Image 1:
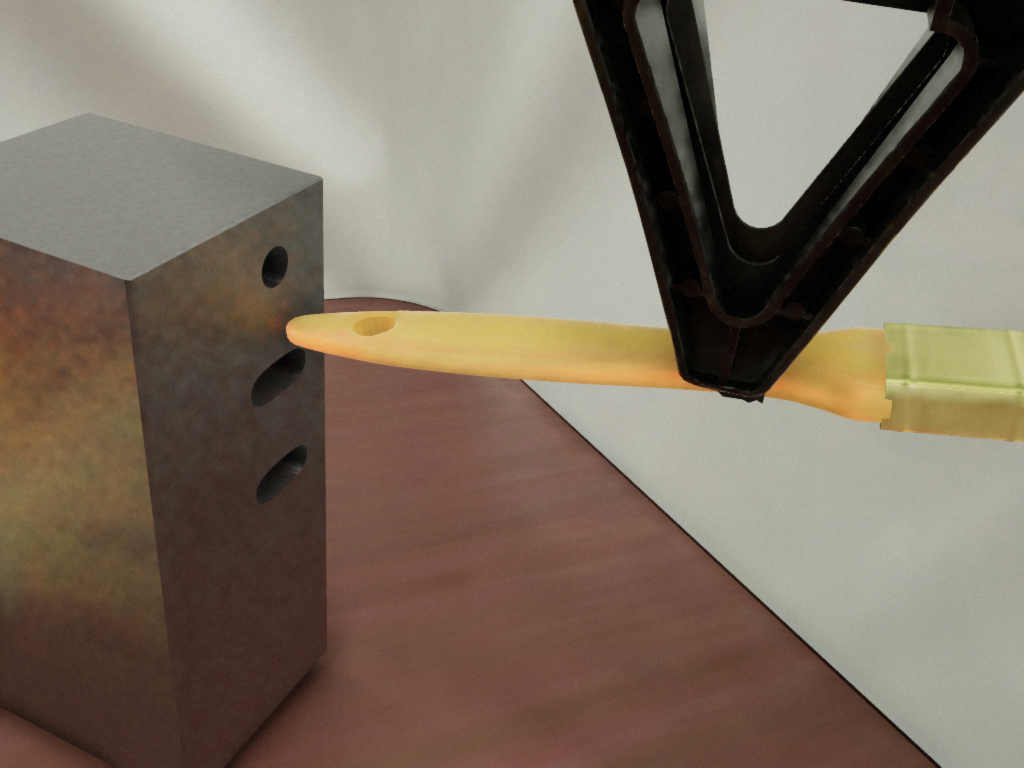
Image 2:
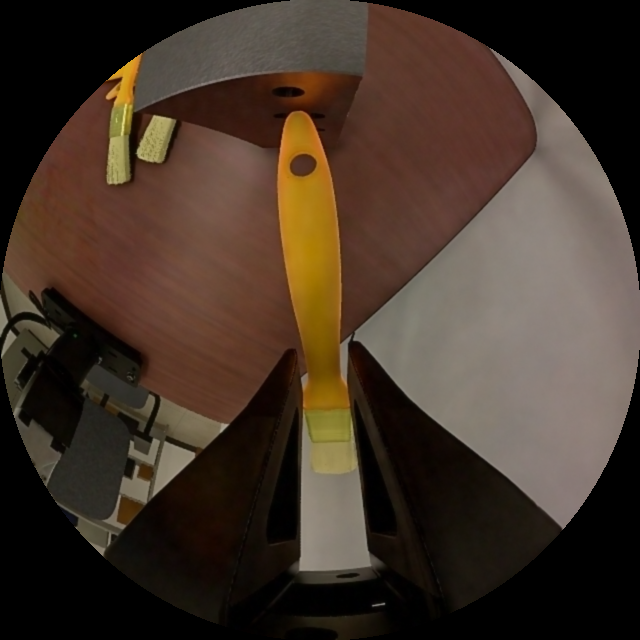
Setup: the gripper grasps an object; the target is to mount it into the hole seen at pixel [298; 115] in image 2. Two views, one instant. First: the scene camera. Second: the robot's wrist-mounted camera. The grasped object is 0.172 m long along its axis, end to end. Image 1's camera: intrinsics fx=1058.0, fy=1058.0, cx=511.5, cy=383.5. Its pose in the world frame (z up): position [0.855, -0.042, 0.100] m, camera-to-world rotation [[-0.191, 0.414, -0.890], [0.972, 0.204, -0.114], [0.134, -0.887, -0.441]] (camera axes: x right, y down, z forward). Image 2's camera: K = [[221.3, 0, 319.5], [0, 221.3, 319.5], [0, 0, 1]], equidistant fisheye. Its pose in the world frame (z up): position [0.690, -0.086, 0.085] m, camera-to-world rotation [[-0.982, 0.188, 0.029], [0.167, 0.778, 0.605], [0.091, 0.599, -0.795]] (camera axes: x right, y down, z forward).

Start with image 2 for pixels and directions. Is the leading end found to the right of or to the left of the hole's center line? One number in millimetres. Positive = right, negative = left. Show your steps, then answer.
Leading end at [297, 111], hole at [298, 115]
Gap along the axis ≈ 1.8 mm
Pushed straight in, it lands at [297, 106]
Its miss has a component of 1.7 px left
Scale that way ≈ 3.36 px/mm
Offset = 1.7 / 3.36 = 0.5 mm
Answer: -0.5
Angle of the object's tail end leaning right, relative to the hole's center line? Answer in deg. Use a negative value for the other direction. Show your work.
Leading end at [297, 111]
50 mm back along its center line: [314, 275]
If it were straight, that would be at [290, 267]
The difference has a component of 22.2 px right
At about 3.19 px/mm, that's 22.2 / 3.19 = 7.0 mm
Its tail end leans asin(7.0 / 50) = 8° that way, so its leading end points left
Answer: 8
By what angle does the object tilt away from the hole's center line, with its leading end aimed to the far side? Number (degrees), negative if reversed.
10
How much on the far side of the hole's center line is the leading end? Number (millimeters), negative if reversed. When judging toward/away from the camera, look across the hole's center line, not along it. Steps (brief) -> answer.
Image 2: leading end at [297, 111], hole at [298, 115]
Image 1: leading end at [288, 329], hole at [279, 376]
Let g be the gap along the axis, d the offset away from image 2's camera, and s the offset to the right in image 2
s ≈ -0.5 mm
In image 2 it looks -1.2 mm out along the axis: 0.96 g + 0.28 d = -1.2
In image 1 it looks -8.8 mm across the axis (down is positive): 0.86 d - 0.51 s = -8.8
Solving: g = 1.8 mm, d = -10.5 mm
Answer: -10.5
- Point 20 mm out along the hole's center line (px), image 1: [369, 409]
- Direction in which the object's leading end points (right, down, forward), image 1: [-0.96, -0.08, 0.27]
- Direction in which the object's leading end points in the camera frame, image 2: [-0.09, -0.88, -0.46]
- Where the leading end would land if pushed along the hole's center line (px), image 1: [280, 326]
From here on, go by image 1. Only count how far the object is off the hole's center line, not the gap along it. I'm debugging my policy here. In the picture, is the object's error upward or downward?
Upward
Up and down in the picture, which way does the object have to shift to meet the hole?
Down
